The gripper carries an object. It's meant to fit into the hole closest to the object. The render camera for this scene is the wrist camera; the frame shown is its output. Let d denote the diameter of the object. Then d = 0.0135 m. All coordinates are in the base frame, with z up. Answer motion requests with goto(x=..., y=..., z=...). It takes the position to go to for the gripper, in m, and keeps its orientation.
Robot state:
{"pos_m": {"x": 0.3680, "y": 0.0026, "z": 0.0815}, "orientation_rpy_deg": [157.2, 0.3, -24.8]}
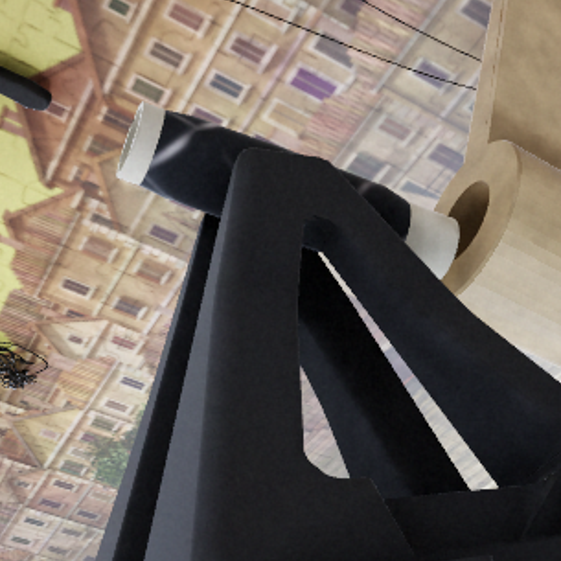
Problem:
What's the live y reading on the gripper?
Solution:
0.0026 m

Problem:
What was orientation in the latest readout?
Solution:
[157.2, 0.3, -24.8]

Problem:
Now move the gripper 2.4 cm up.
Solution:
goto(x=0.3680, y=0.0026, z=0.1055)
